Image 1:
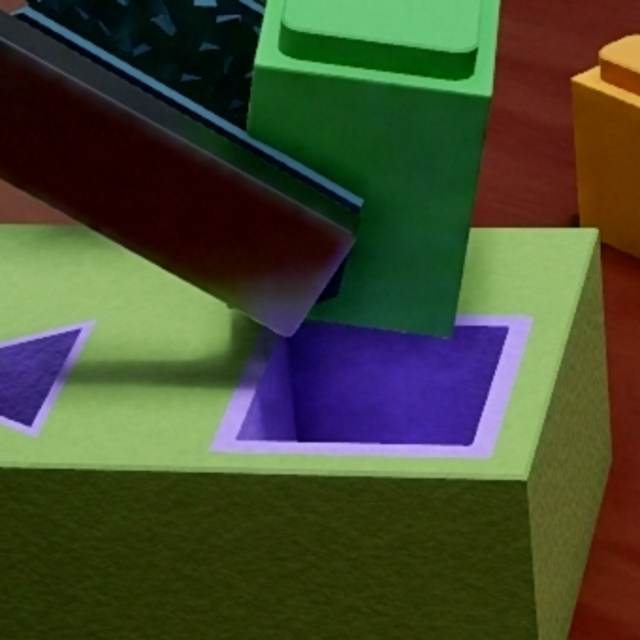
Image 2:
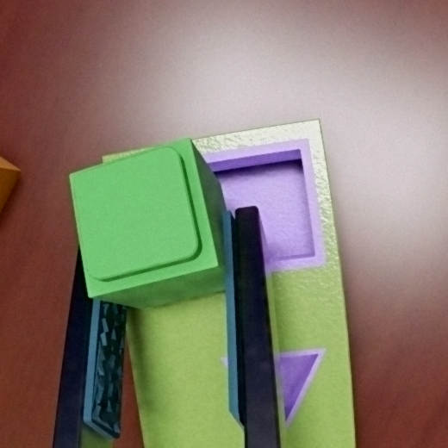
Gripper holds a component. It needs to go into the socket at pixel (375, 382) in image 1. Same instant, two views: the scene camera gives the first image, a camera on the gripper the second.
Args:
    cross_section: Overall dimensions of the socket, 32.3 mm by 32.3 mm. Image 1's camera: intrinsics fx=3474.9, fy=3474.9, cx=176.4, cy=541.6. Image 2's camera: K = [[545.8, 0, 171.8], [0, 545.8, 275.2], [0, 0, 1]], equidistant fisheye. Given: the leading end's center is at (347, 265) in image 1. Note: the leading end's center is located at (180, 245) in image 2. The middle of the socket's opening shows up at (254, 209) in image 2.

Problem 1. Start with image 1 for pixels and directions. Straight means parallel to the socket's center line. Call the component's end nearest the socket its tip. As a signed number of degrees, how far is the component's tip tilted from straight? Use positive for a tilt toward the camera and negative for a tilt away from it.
-4°
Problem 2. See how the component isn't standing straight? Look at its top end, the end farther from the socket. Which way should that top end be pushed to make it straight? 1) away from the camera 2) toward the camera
1
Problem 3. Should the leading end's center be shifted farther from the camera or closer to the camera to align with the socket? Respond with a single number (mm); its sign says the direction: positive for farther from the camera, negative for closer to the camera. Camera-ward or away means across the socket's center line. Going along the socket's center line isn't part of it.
-23.9
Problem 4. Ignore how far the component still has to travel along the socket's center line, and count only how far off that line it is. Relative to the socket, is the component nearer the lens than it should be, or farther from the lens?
Farther
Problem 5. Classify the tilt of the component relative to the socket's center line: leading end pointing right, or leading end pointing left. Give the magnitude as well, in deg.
left, 12°
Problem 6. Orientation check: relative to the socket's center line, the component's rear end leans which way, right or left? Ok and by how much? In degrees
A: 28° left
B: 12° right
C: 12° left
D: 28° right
B
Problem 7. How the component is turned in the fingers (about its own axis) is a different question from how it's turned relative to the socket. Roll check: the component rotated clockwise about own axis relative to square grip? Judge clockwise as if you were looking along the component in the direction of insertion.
no
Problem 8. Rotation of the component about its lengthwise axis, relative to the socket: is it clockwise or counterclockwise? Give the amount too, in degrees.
counterclockwise, 7°
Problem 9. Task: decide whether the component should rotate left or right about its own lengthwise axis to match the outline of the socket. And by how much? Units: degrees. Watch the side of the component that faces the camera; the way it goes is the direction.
left, 7°
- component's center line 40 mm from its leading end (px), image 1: (382, 14)
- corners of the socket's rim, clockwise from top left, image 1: (284, 323), (510, 326), (472, 446), (234, 440)
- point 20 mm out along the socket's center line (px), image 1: (362, 253)
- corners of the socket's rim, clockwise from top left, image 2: (195, 164), (300, 148), (315, 256), (209, 269)
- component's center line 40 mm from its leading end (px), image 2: (136, 215)
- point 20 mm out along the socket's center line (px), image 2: (246, 207)
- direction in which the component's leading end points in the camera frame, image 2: [0.27, 0.12, 0.95]
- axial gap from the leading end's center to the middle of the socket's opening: 5.8 mm
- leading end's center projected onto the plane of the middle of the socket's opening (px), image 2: (185, 245)
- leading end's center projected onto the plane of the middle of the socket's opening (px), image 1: (350, 301)
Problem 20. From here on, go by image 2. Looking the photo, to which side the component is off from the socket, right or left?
Left
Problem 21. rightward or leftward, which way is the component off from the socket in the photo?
leftward
